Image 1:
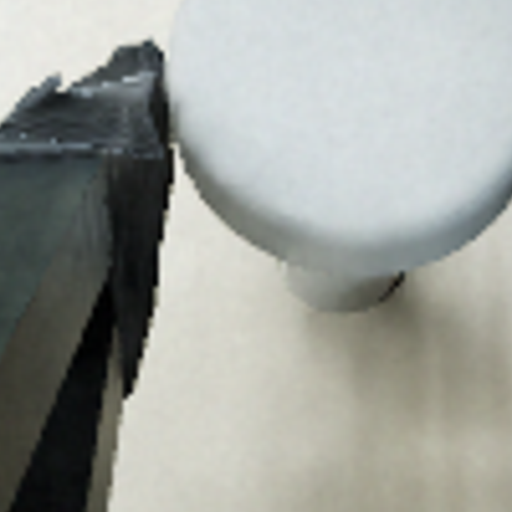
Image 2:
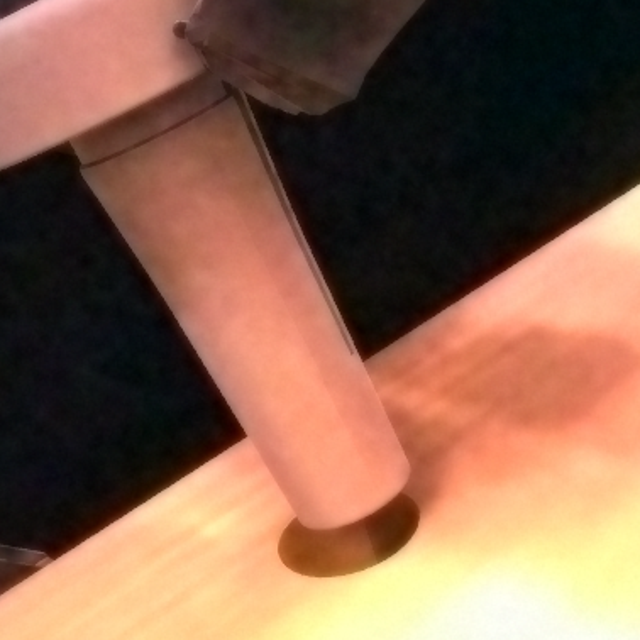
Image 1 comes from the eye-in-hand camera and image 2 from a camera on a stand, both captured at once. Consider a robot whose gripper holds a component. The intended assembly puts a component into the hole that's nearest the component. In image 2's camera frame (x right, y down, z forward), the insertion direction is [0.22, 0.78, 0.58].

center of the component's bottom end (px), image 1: x=339, y=258
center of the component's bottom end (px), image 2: x=355, y=494
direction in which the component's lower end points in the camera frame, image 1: [0.02, 0.46, 0.89]
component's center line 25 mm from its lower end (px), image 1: x=347, y=181
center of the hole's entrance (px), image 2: x=348, y=530
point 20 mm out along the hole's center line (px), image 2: x=295, y=374

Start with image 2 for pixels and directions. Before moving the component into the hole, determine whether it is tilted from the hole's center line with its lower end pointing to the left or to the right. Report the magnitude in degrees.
9.0° right

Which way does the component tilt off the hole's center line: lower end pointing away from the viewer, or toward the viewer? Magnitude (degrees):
8.0° toward

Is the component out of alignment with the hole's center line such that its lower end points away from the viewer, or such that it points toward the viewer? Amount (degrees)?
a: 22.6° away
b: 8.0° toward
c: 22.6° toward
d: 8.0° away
b
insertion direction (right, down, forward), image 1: [0.21, 0.39, 0.89]
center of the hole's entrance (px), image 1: x=343, y=245
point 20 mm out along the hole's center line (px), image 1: x=313, y=198
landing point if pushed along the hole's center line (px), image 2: x=363, y=518
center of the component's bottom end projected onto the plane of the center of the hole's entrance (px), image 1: x=344, y=265

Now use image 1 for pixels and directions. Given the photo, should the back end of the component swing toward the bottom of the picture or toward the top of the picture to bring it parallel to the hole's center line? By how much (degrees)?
3.7° down

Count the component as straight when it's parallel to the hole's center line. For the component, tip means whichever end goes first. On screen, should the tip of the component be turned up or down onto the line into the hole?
up
